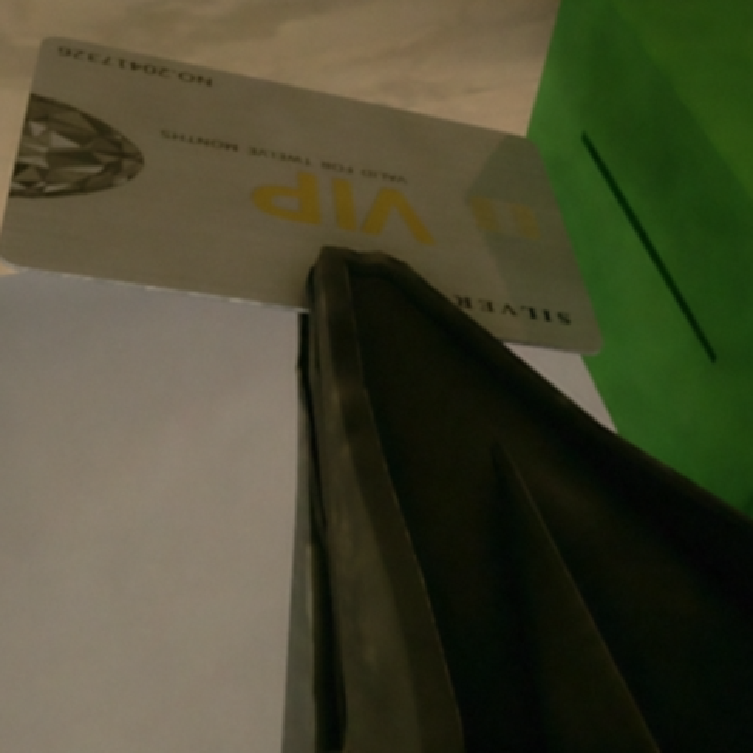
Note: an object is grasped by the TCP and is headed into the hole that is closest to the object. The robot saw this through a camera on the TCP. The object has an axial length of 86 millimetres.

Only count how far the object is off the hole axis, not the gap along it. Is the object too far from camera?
Yes
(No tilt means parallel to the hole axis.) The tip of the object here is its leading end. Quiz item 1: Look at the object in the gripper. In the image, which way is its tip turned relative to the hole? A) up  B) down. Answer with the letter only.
B
